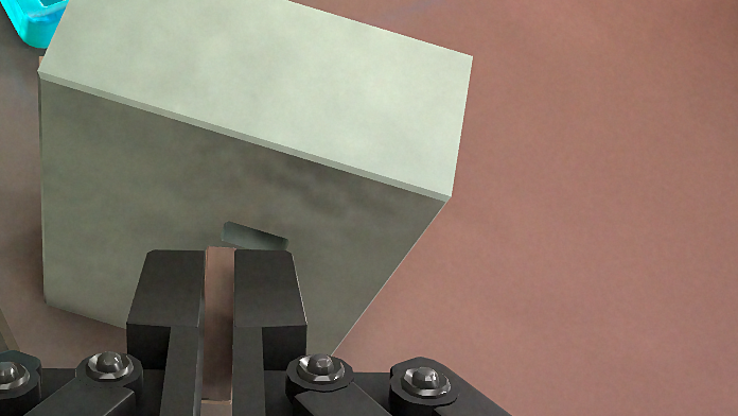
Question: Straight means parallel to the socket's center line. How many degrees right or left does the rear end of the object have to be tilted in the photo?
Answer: 12° left.
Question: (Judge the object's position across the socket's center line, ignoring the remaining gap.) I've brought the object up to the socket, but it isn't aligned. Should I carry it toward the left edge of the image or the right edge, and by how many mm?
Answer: The right edge, 4 mm
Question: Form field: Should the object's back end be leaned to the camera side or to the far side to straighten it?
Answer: The back end should be leaned 3° to the far side.
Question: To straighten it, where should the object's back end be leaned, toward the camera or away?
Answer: It should be leaned away from the camera.
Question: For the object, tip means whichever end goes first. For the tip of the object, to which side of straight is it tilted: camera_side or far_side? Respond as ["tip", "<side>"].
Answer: ["tip", "far_side"]
